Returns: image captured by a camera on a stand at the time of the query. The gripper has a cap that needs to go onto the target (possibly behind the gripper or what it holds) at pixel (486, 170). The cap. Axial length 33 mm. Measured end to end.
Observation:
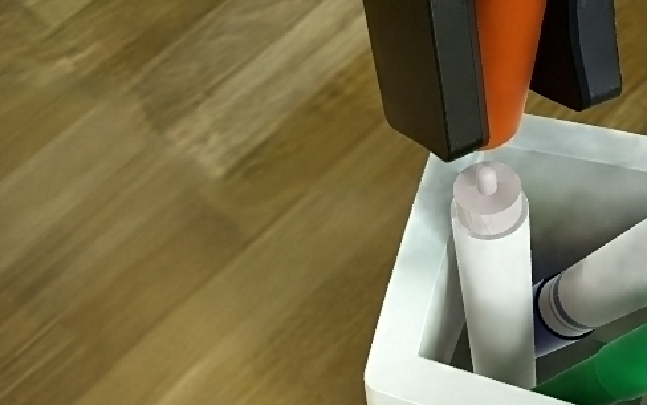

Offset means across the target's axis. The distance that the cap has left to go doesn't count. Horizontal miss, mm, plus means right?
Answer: -3.3 mm

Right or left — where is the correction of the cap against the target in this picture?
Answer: Right

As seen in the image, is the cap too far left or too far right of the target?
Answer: Too far left

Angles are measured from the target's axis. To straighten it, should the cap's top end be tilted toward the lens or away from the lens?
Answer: Toward the lens, 5 degrees.

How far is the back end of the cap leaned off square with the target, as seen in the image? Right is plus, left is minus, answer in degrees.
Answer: 3°

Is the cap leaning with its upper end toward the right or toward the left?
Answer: Its upper end is leaning toward the right.

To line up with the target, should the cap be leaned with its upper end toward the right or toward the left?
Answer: Its upper end should be leaned toward the left.
